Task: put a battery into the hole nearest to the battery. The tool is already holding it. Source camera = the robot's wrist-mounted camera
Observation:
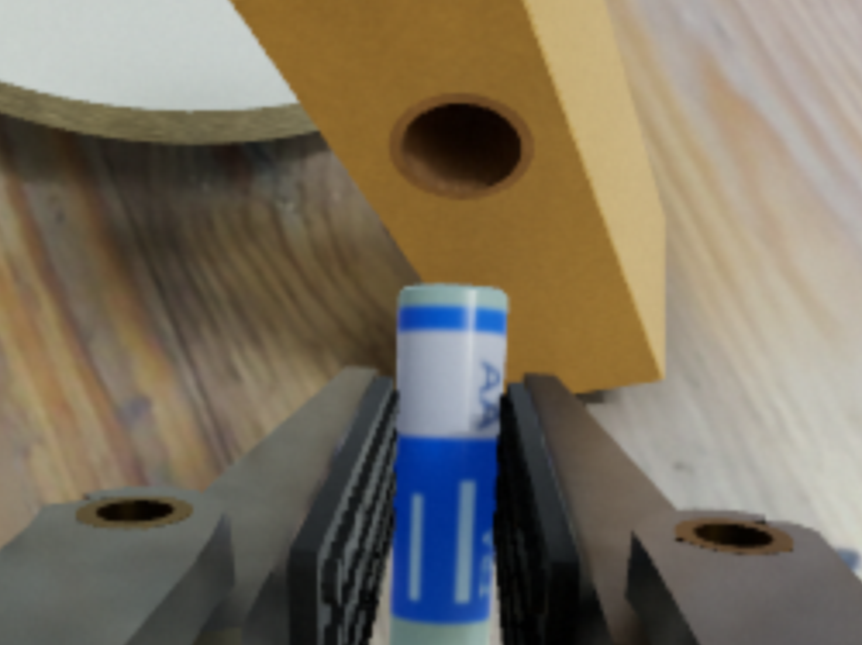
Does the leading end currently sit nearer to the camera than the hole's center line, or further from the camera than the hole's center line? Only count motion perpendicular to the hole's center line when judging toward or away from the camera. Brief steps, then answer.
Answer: Leading end at (453, 290), hole at (460, 150)
Gap along the axis ≈ 23.9 mm
Pushed straight in, it lands at (462, 130)
Its miss has a component of 19.4 px nearer to the camera
Scale that way ≈ 5.48 px/mm
Offset = 19.4 / 5.48 = 3.5 mm
Final answer: nearer
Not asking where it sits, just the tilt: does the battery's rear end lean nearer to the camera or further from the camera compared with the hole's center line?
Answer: further
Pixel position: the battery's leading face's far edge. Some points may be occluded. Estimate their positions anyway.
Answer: (452, 296)
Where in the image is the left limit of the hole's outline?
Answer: (400, 147)
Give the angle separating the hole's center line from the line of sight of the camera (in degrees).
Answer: 50
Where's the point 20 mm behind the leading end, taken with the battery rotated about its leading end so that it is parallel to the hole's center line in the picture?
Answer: (445, 435)
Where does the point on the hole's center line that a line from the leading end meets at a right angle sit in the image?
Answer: (452, 306)
